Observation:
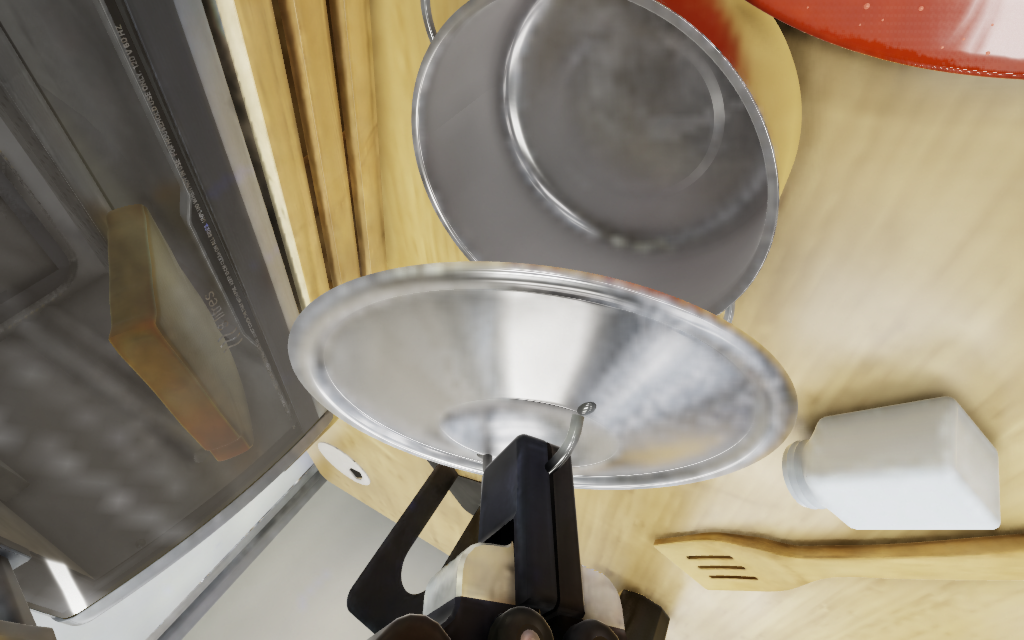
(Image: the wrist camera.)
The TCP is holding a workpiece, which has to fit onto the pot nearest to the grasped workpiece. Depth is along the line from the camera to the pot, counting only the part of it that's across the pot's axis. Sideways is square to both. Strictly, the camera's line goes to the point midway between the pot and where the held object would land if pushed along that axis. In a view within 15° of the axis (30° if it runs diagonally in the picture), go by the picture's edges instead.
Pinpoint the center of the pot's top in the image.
(567,196)
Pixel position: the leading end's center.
(531,405)
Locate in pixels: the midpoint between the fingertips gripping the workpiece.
(525,456)
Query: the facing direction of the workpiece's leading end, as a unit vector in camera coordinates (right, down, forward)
[0.15, -0.84, 0.53]
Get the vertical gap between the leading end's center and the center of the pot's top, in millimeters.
62 mm
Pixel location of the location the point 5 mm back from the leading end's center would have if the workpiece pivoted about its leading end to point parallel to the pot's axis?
(522,419)
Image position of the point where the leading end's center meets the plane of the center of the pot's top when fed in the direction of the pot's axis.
(622,263)
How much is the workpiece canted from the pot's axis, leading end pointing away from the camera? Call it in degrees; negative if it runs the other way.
-1
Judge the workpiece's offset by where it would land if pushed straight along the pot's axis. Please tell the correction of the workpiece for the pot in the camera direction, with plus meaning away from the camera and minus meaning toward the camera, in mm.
-9 mm
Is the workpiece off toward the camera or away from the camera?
away from the camera
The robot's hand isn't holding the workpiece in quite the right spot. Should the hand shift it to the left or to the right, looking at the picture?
It should shift it to the left.
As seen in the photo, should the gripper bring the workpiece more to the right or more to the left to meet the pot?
It should bring it more to the left.
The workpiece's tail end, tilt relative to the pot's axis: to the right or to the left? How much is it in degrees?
right, 23°
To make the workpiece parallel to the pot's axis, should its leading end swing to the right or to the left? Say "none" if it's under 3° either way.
right
